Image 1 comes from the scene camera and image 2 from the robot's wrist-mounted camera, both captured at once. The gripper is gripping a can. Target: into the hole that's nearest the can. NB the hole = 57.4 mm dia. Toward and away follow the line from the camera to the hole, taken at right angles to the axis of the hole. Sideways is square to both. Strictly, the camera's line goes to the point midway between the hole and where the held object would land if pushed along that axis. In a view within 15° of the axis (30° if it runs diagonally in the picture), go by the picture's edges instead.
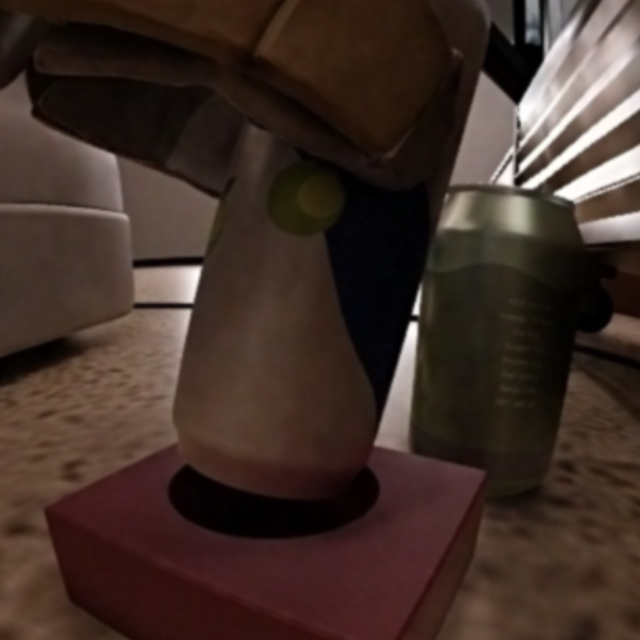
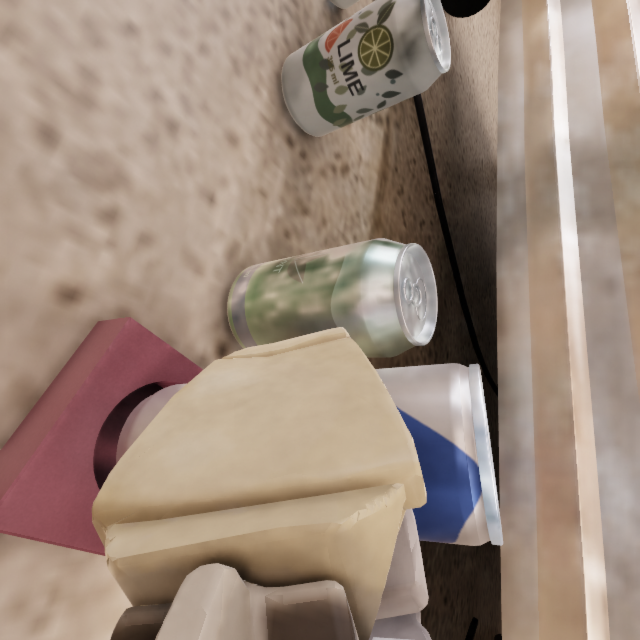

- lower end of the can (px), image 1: [264, 462]
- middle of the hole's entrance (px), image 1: [273, 481]
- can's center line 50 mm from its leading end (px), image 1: [310, 276]
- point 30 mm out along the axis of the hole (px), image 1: [273, 373]
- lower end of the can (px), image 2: [162, 445]
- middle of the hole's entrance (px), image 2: [160, 444]
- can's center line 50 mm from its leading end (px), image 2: [258, 446]
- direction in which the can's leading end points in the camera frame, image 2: [-0.91, 0.13, 0.38]
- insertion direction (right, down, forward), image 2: [-0.81, 0.06, 0.59]
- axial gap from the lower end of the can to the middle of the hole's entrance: 5 mm
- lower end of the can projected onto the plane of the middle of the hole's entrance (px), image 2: [156, 444]
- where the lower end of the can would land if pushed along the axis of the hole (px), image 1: [265, 480]

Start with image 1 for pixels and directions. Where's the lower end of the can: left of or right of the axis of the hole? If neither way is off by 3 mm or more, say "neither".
neither

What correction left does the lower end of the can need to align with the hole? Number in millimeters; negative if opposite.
-2

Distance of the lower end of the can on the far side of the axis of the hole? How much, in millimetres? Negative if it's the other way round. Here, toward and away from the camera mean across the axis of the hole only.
1

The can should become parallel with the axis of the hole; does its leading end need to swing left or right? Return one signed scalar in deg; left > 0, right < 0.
-13

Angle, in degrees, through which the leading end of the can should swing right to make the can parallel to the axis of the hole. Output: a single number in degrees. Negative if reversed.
13

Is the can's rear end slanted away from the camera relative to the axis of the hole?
yes

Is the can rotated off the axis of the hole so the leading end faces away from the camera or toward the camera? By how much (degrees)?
toward, 4 degrees
